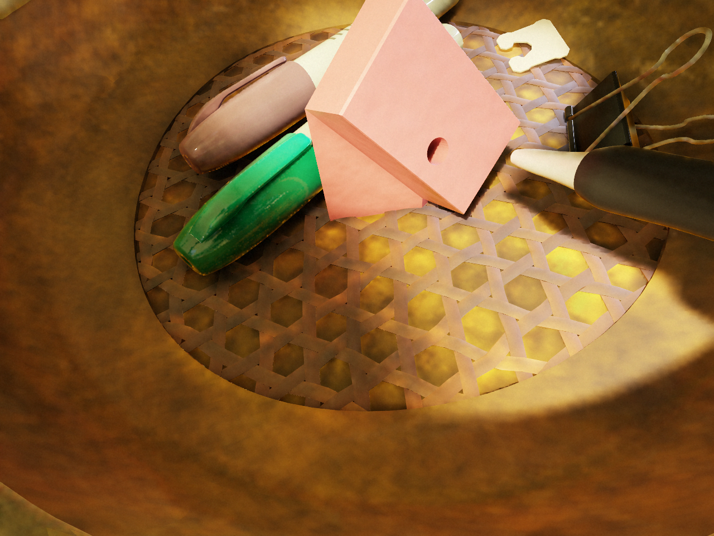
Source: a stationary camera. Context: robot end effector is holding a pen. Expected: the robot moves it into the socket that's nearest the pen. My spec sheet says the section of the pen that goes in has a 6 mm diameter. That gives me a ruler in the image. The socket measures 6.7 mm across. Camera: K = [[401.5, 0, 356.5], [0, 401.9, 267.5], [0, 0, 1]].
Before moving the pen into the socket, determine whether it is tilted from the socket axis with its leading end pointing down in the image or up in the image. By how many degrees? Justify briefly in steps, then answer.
Leading end at (514, 156)
30 mm back along its center line: (667, 190)
If it were straight, that would be at (671, 187)
The difference has a component of 3.9 px down in the image
At about 7.17 px/mm, that's 3.9 / 7.17 = 0.5 mm
Its rear end leans asin(0.5 / 30) = 1° that way, so its leading end points up in the image
Answer: up, 1°
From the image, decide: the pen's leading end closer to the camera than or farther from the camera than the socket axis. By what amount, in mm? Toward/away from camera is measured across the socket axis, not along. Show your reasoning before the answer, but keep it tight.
Leading end at (514, 156), socket at (437, 151)
Gap along the axis ≈ 19.7 mm
Pushed straight in, it lands at (451, 144)
Its miss has a component of 11.7 px farther from the camera
Scale that way ≈ 3.04 px/mm
Offset = 11.7 / 3.04 = 3.8 mm
Answer: farther, 3.8 mm
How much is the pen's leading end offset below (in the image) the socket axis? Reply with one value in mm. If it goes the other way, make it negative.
-2.4
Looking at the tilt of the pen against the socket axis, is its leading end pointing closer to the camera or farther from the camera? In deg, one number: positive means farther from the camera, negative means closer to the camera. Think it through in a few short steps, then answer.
If it were straight, the pen would be seen about 51° from end-on
It's seen about 49° from end-on
Its rear end leans 51 - 49 = 2° closer to the camera, so its leading end points farther from the camera
Answer: 2
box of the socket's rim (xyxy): [426, 137, 448, 165]
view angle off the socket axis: 41°
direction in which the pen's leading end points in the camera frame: [-0.46, -0.39, 0.80]
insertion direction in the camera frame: [-0.48, -0.38, 0.79]
